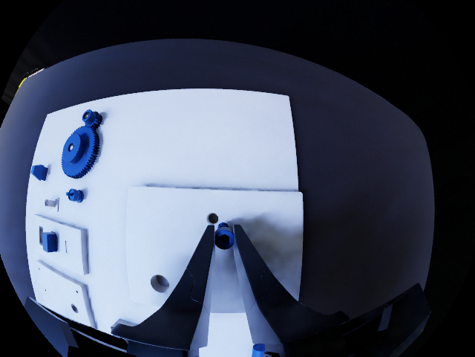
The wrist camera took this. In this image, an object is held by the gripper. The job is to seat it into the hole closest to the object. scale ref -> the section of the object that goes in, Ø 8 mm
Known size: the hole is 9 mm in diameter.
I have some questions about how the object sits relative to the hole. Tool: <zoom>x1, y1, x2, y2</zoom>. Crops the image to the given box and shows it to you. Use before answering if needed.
<zoom>180, 160, 280, 260</zoom>
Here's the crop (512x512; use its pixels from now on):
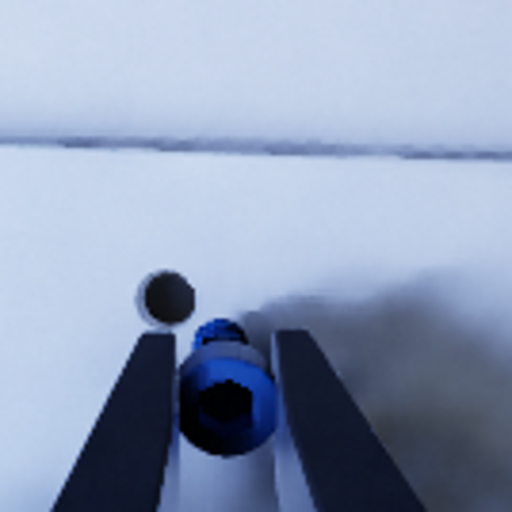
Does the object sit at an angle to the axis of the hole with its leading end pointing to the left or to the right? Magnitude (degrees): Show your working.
Leading end at (220, 343)
20 mm back along its center line: (224, 386)
If it were straight, that would be at (220, 355)
The difference has a component of 4.1 px to the right
At about 8.13 px/mm, that's 4.1 / 8.13 = 0.5 mm
Its back end leans asin(0.5 / 20) = 1° that way, so its leading end points to the left
So: left, 1°
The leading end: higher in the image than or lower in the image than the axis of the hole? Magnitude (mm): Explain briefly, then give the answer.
Leading end at (220, 343), hole at (165, 299)
Gap along the axis ≈ 3.5 mm
Pushed straight in, it lands at (220, 342)
Its miss has a component of 41.4 px toward the bottom of the picture
Scale that way ≈ 6.58 px/mm
Offset = 41.4 / 6.58 = 6.3 mm
So: lower, 6.3 mm
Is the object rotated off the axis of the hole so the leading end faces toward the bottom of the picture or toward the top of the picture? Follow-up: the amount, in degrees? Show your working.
Leading end at (220, 343)
20 mm back along its center line: (224, 386)
If it were straight, that would be at (220, 355)
The difference has a component of 31.9 px toward the bottom of the picture
At about 7.9 px/mm, that's 31.9 / 7.9 = 4.0 mm
Its back end leans asin(4.0 / 20) = 12° that way, so its leading end points toward the top of the picture
So: up, 12°
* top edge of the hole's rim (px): (166, 269)
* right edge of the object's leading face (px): (248, 343)
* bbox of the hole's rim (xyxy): [136, 270, 195, 329]
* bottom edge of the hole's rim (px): (165, 329)
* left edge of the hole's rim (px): (135, 299)
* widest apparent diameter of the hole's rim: 60 px
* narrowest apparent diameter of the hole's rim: 58 px
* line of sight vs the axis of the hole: 4°
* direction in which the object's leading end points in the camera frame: [-0.11, 0.01, 0.99]
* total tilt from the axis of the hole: 12°
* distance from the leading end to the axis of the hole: 10.3 mm
